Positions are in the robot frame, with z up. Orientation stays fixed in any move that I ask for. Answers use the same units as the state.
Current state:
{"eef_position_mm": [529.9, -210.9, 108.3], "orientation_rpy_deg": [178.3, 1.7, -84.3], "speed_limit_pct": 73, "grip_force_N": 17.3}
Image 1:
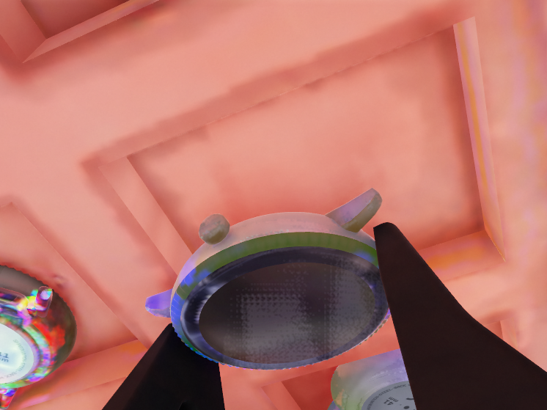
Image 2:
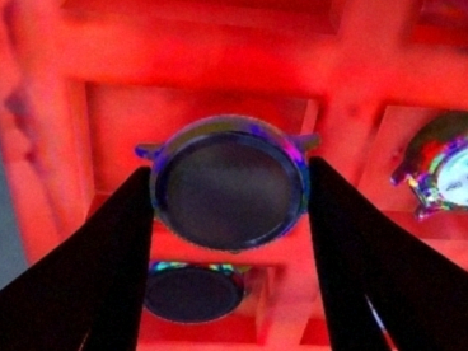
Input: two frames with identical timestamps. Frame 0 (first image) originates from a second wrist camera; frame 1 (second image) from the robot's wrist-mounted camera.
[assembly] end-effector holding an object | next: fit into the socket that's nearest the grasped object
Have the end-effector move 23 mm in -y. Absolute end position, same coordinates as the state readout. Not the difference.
[529.9, -233.9, 108.3]
